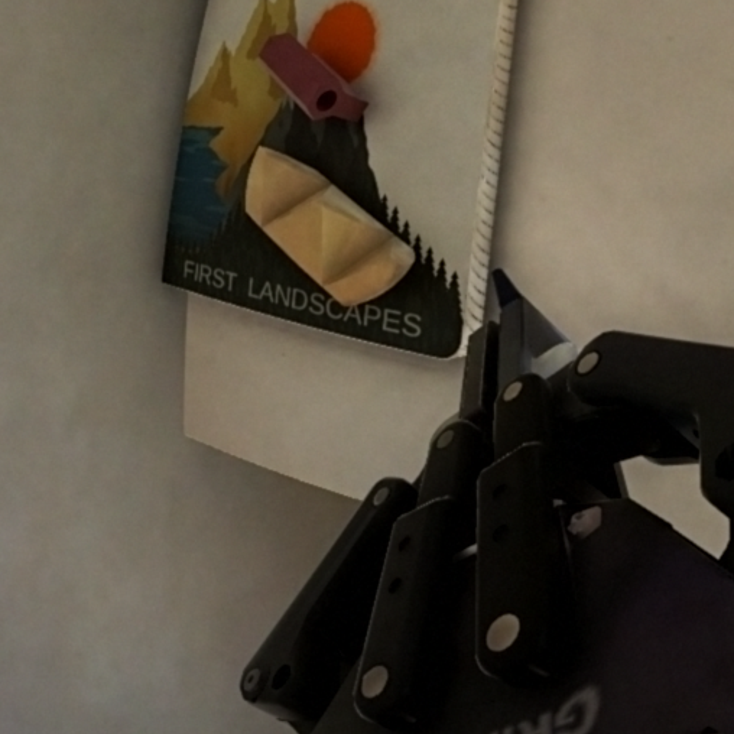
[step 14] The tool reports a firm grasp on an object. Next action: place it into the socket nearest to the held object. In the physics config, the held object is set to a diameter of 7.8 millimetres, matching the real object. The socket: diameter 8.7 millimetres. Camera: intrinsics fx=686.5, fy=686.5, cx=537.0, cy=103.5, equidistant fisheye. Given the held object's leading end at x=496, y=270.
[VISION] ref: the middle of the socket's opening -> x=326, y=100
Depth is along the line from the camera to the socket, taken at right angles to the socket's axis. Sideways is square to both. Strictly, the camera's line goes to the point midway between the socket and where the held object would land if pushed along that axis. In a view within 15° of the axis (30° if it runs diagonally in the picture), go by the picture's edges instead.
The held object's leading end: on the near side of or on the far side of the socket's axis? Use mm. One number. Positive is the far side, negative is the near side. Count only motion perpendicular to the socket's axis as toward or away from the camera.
-0.1

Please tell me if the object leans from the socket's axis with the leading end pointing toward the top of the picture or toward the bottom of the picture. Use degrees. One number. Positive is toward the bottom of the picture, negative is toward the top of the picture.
-19

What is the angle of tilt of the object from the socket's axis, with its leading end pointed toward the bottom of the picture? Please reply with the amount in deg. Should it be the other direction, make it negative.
-19

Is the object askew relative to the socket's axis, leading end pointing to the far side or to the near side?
far side
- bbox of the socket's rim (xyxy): [316, 90, 336, 111]
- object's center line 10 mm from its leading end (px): x=509, y=299
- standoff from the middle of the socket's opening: 86.6 mm
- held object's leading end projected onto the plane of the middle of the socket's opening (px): x=322, y=104
